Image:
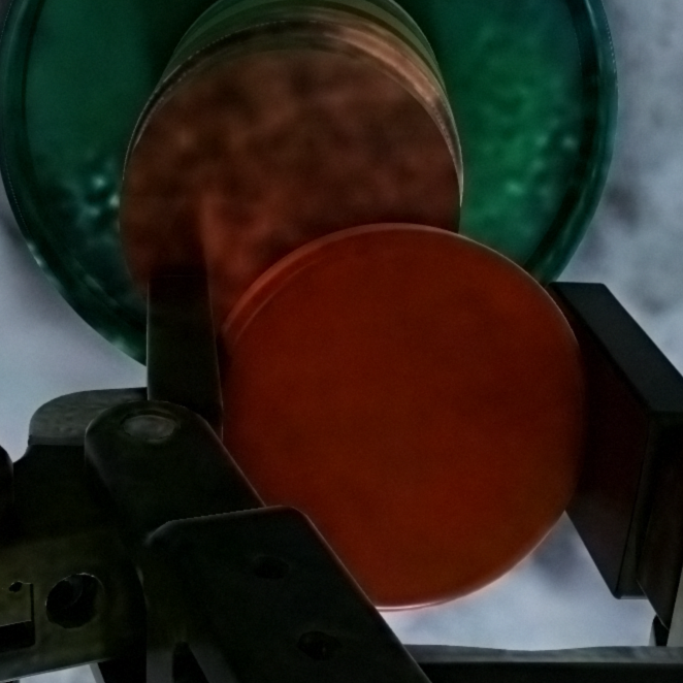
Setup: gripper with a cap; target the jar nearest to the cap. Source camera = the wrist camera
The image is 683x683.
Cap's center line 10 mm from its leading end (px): [399, 429]
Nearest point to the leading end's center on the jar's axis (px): [286, 245]

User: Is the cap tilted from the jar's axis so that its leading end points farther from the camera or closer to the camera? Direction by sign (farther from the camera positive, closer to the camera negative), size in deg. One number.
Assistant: 13.8

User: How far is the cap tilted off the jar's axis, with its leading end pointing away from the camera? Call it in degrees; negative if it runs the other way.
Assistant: 13.8

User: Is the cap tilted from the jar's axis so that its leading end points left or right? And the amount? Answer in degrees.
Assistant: Left, 7.1°
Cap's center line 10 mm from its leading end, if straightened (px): [389, 450]
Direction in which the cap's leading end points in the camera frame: [0.01, -0.19, 0.98]
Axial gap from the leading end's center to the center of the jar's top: 8.8 mm
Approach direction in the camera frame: [0.10, -0.43, 0.90]

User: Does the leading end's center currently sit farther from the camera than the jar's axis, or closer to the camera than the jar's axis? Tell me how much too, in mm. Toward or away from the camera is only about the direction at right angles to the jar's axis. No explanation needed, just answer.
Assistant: Farther, 21.1 mm

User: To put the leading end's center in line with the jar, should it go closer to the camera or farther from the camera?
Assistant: Closer

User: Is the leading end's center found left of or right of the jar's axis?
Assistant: Right

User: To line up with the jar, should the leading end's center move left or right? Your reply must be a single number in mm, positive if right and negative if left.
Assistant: -9.6
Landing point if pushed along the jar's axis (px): [379, 376]
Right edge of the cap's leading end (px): [571, 391]
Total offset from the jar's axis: 23.1 mm
